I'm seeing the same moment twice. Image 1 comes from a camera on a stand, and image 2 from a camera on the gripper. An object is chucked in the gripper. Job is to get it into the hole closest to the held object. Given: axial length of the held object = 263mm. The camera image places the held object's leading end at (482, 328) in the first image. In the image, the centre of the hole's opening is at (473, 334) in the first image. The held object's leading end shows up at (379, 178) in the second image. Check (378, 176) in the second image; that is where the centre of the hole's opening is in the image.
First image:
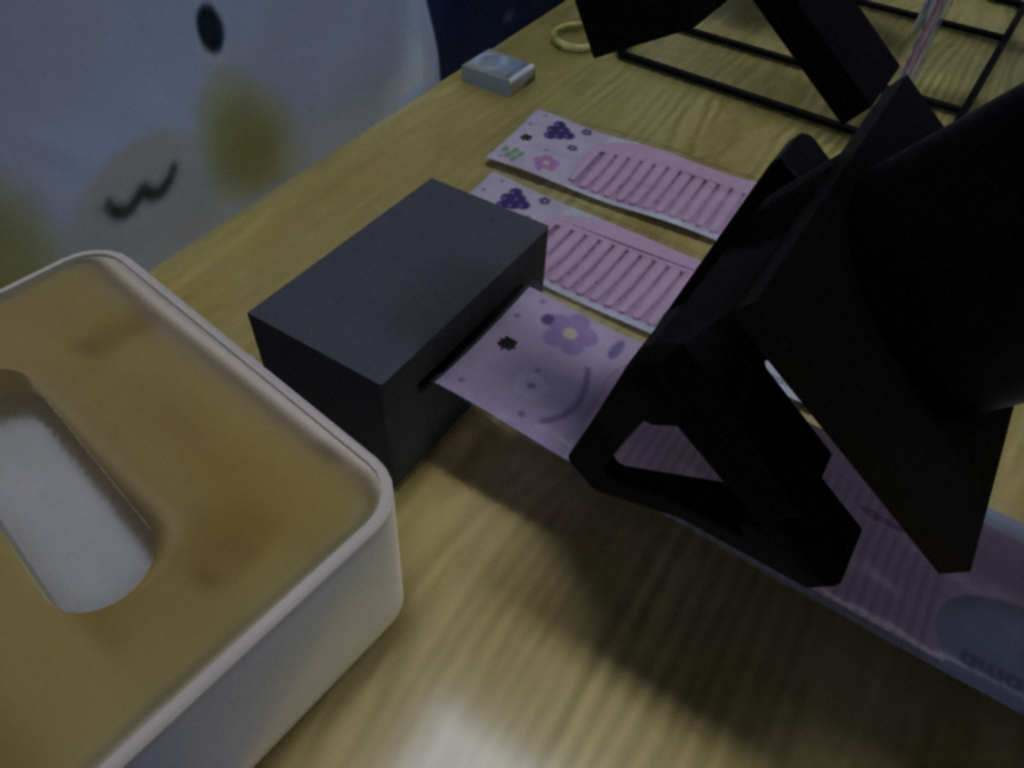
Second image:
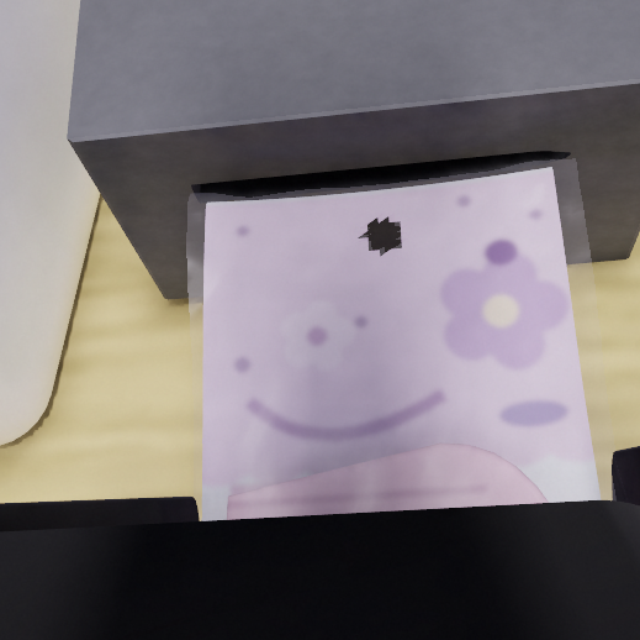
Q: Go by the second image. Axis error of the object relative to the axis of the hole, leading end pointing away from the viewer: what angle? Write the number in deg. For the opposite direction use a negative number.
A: -1
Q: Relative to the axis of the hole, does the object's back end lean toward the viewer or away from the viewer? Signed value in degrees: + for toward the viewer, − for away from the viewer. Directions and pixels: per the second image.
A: -1
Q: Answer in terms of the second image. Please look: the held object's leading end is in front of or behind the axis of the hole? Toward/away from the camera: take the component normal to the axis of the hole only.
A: In front
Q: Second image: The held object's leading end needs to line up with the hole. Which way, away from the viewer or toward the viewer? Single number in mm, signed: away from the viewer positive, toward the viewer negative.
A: 5
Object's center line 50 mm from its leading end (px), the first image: (608, 390)
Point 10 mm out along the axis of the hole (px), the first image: (497, 346)
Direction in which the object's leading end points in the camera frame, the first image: [-0.84, -0.43, 0.32]
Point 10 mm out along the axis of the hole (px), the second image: (382, 225)
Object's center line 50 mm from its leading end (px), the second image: (402, 466)
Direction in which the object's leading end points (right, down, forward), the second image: [-0.05, -0.93, 0.37]
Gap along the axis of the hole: 4 mm
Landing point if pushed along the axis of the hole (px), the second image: (378, 159)
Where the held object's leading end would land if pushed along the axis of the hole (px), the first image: (474, 324)
